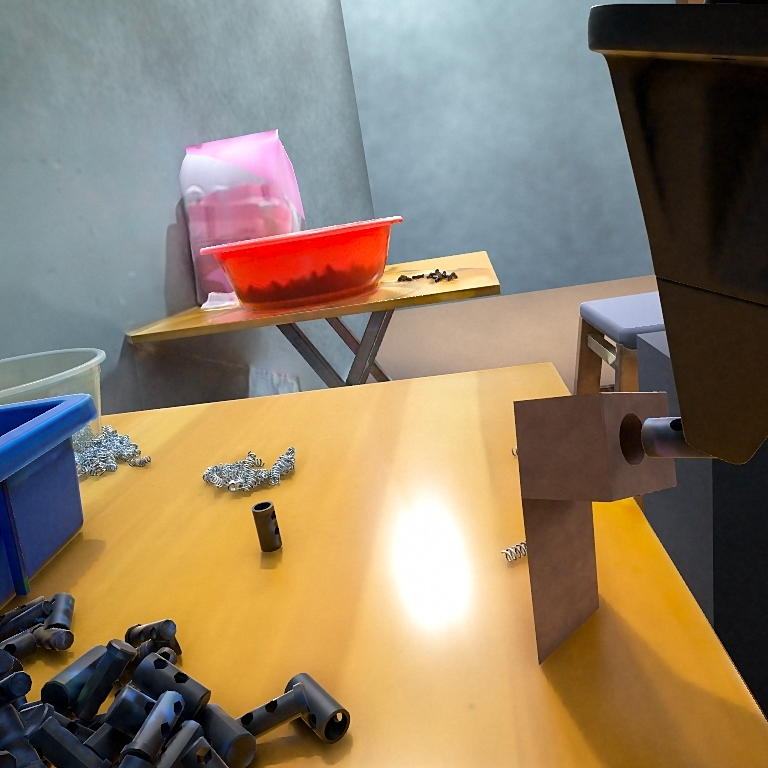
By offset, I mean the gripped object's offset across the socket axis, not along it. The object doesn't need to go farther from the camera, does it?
Yes, it does.
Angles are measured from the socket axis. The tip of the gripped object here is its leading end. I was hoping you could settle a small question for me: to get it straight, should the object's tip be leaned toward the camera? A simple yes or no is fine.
No
